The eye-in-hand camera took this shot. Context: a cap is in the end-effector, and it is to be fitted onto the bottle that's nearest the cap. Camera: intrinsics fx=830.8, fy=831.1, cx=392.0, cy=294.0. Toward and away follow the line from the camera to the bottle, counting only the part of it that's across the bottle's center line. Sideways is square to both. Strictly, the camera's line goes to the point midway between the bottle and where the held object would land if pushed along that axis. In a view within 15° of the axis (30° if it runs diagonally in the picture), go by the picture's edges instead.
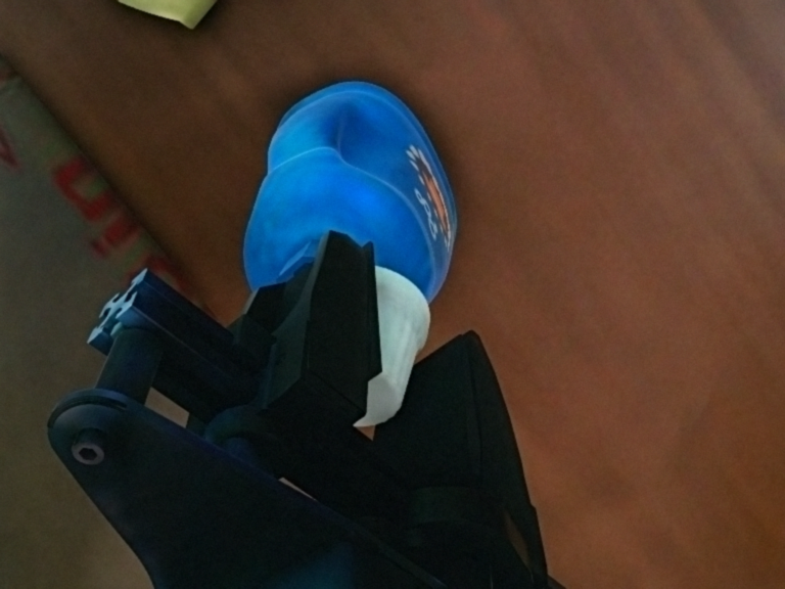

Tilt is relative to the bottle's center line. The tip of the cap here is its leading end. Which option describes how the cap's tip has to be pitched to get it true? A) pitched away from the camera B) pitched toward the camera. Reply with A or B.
A

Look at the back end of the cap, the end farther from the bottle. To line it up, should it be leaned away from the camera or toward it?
Toward it

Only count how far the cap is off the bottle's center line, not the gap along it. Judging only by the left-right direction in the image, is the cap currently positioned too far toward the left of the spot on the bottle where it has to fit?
No

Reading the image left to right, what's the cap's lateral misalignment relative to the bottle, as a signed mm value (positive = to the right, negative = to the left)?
+11 mm

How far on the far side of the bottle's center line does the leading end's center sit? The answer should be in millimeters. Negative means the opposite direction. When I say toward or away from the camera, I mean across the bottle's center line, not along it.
-5

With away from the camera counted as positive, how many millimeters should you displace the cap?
5 mm

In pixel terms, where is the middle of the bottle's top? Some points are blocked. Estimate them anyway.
(320,299)

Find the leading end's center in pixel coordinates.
(369,307)

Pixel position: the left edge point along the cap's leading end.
(310,288)

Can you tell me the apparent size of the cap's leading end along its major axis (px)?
123 px

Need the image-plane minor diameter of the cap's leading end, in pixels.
86 px

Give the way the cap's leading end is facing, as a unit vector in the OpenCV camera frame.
[0.15, -0.69, 0.71]

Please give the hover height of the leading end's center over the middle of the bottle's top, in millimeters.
6 mm

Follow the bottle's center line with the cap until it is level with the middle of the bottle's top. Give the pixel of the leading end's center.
(372,298)

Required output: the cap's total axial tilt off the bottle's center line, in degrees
24°
